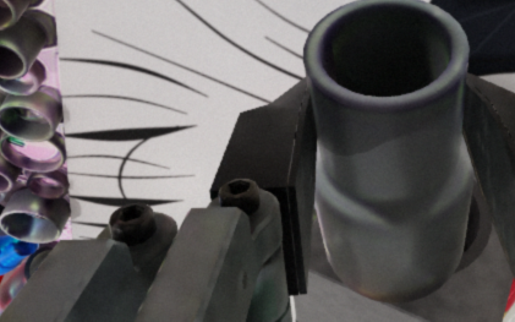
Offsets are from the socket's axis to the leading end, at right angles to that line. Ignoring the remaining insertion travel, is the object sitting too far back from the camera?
No.
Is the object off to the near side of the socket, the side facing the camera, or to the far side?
near
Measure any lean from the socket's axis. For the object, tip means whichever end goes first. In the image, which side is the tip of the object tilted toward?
Right
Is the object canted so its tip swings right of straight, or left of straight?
Right
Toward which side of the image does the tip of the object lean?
Right
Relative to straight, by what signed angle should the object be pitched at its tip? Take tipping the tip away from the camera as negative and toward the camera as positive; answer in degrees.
+5.2°
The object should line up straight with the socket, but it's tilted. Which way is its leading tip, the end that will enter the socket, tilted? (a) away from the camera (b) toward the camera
a
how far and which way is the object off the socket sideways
7.2 mm left
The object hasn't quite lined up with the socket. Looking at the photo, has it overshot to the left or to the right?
It has overshot to the left.
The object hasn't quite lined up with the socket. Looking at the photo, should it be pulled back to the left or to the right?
It should be pulled back to the right.
